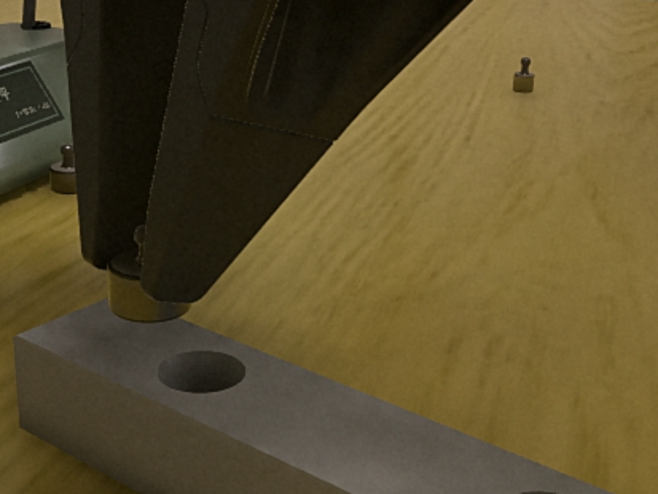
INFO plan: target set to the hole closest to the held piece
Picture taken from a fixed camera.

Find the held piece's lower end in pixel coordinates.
[150, 306]

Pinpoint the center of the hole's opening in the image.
[201, 371]

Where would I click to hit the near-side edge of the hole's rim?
[202, 393]

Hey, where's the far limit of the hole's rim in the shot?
[200, 350]

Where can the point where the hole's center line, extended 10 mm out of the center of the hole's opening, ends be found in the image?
[201, 318]

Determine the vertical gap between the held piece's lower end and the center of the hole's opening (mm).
8.1

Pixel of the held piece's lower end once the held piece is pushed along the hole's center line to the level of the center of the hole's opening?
[151, 347]

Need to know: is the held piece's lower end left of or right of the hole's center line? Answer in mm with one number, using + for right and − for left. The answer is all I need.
-8.6

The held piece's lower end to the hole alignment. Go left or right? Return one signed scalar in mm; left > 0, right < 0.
-8.6

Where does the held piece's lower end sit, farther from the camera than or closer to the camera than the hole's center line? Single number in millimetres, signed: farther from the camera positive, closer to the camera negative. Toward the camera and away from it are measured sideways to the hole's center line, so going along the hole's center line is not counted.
9.5

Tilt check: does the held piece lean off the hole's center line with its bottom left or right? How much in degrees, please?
0.0°
